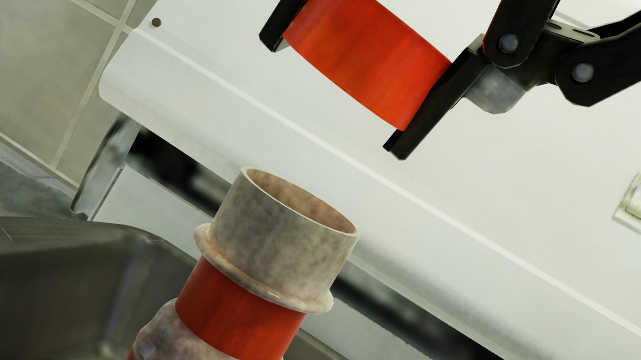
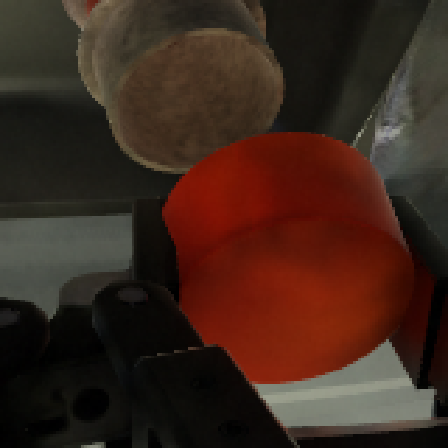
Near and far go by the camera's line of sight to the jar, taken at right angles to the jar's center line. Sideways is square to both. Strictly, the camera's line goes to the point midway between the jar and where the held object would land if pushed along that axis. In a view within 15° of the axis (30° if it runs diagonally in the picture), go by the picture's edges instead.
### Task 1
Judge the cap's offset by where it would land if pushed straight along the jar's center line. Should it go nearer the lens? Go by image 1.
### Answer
Yes
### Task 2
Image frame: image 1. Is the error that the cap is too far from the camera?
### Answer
Yes
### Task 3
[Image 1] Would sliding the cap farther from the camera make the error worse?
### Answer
Yes
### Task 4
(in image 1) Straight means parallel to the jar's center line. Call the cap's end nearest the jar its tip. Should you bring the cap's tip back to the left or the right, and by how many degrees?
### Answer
The right, 9°
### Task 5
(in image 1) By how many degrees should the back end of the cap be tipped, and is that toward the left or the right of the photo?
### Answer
9°, toward the left.
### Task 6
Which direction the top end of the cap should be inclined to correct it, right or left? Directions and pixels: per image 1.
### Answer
It should be inclined to the left.
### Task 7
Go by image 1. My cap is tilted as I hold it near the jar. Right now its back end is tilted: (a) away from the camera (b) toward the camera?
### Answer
b
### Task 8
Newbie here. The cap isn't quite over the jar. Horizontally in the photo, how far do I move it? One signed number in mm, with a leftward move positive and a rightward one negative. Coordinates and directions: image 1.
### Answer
-5 mm
